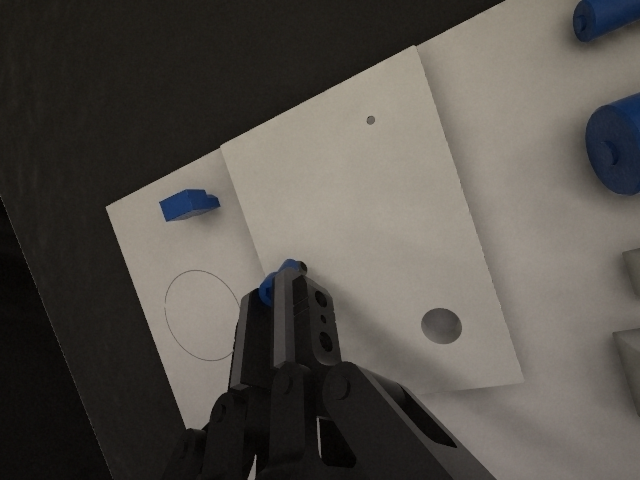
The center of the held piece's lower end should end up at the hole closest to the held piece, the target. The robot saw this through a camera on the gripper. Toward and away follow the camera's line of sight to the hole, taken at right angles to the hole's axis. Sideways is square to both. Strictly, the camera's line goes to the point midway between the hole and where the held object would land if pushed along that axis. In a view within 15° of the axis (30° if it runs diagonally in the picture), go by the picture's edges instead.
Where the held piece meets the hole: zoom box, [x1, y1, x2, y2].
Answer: [250, 210, 350, 310]
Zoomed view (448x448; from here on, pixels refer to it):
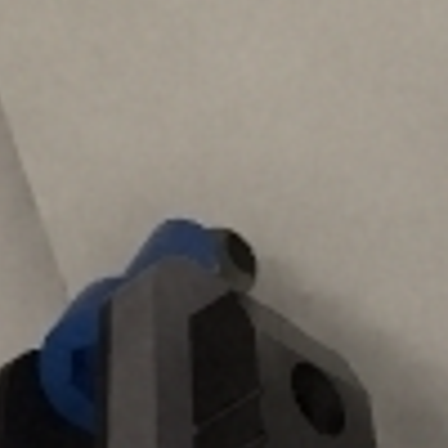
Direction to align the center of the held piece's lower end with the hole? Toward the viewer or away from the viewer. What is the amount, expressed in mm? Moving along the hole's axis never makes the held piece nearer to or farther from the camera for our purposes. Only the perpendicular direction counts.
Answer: away, 3.6 mm
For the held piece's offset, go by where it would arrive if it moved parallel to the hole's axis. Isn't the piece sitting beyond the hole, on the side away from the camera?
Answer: No
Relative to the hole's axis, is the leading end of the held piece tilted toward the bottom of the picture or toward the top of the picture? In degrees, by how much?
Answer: Hard to tell from this view: somewhere between 36.0 degrees up and 2.0 degrees up. A closer look or another angle would help.
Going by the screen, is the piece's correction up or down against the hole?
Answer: The correction is down on the screen.
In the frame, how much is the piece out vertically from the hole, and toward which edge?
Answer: 3.4 mm, toward the top edge
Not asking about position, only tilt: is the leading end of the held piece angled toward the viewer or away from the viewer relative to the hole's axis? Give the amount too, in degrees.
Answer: Can't tell exactly from this view: somewhere between 20.0 degrees toward and 14.0 degrees away. I'd look again from closer, or from another side.
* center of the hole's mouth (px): [219, 266]
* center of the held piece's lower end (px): [184, 250]
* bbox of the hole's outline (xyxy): [184, 229, 255, 303]
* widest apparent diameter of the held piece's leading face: 74 px
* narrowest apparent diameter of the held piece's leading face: 65 px
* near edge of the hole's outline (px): [250, 249]
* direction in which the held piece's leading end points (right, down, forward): [0.17, -0.33, 0.93]
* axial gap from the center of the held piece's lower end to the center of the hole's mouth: 12.3 mm
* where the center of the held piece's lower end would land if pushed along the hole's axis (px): [229, 226]
